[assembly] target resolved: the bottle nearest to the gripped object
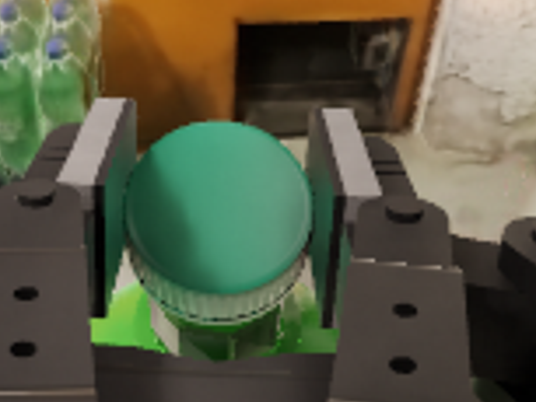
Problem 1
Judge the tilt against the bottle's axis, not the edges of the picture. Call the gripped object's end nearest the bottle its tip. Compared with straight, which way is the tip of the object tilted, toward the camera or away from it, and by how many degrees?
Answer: Away from the camera, 16°
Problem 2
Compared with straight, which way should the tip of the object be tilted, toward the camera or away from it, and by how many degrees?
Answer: Toward the camera, 16°
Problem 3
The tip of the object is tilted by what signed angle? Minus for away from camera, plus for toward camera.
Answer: -16°
